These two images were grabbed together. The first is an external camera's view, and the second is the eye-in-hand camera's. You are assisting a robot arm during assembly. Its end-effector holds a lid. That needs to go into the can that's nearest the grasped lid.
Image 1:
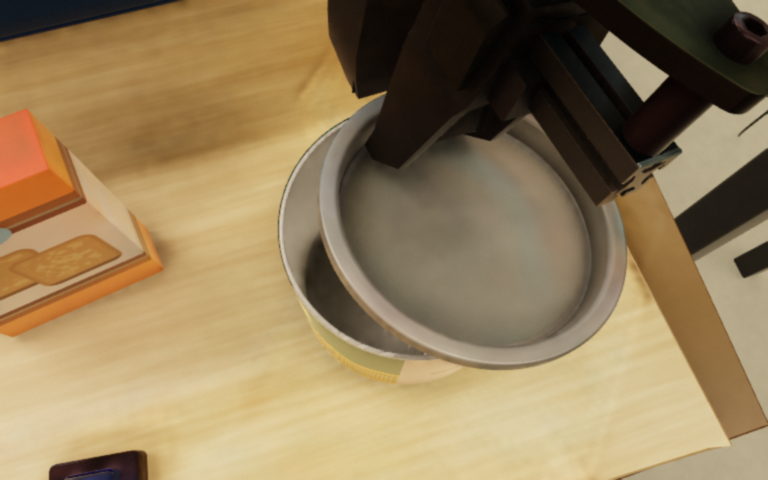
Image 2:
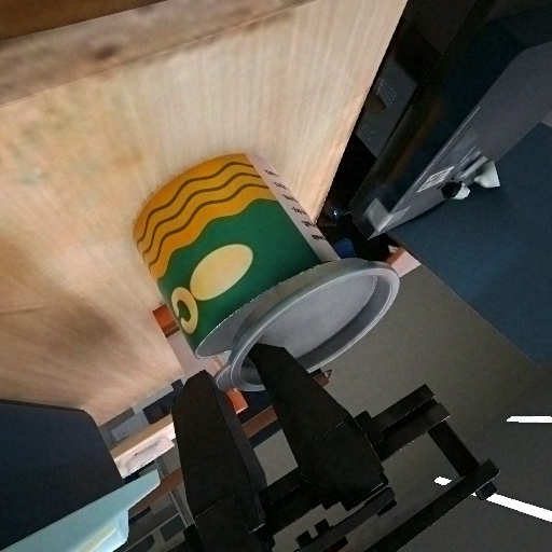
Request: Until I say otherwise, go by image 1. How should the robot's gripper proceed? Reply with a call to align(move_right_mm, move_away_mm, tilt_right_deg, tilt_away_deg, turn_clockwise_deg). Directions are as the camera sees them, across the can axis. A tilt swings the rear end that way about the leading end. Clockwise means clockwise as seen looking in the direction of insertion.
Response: align(-11.1, 1.5, -9, -12, 0)
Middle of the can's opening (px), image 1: [415, 222]
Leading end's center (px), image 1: [465, 227]
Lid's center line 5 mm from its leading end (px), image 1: [473, 216]
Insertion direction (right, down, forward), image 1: [-0.02, 0.33, 0.94]
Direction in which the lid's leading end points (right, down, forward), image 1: [-0.24, 0.46, 0.85]
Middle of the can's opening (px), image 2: [271, 312]
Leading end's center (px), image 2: [306, 316]
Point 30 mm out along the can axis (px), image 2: [316, 382]
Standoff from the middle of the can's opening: 9.3 mm
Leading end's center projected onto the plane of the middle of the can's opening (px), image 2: [291, 295]
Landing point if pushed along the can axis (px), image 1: [459, 241]

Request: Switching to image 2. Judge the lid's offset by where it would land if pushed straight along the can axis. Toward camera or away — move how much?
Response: 5.8 mm away from the camera.

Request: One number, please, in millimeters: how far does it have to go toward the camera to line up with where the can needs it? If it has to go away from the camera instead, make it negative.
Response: -5.8 mm
